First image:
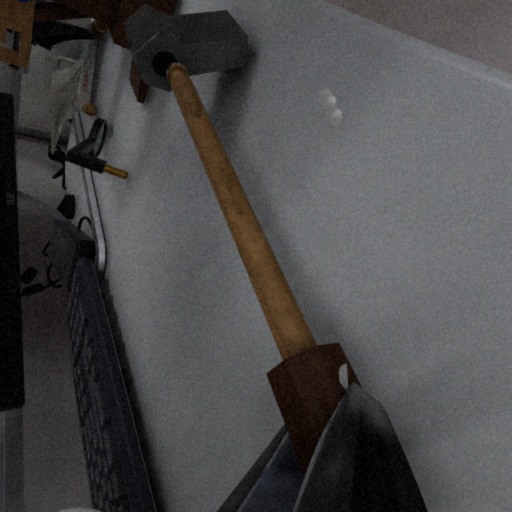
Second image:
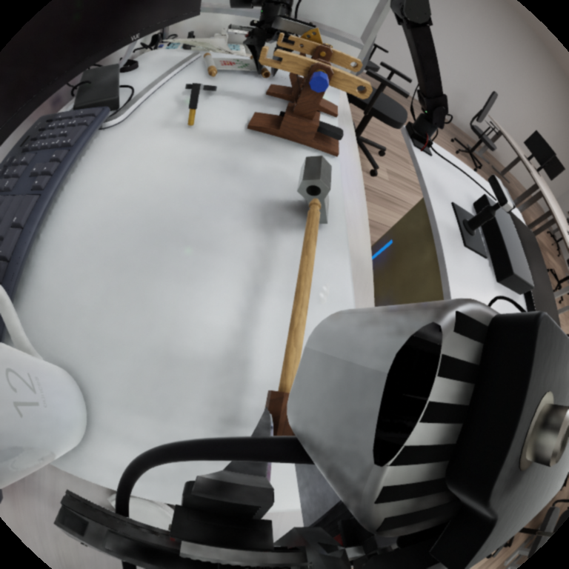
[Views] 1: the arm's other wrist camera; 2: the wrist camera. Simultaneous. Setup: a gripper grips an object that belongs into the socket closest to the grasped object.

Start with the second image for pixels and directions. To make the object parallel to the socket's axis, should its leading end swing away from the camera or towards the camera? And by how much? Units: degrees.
towards, 1°

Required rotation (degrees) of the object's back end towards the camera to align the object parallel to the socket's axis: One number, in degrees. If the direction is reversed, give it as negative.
-1

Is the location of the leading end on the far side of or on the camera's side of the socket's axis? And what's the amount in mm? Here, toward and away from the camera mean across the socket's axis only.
far side, 2.5 mm

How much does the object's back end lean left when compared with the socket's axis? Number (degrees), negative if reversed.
1
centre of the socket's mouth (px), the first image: (164, 64)
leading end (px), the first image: (174, 68)
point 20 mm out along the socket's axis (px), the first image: (174, 85)
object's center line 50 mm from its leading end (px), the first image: (201, 129)
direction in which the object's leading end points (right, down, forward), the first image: [-0.35, -0.79, 0.51]
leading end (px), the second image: (315, 200)
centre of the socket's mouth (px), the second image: (313, 190)
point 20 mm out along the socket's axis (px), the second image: (311, 207)
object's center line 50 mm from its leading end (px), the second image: (309, 248)
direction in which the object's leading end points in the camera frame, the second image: [0.17, -0.88, 0.44]
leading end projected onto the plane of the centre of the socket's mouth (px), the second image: (316, 193)
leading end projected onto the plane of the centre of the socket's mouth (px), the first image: (170, 59)

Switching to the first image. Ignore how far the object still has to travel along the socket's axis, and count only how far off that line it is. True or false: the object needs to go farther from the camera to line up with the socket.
True

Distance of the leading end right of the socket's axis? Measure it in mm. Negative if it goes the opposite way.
3.5

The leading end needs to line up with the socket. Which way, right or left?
left
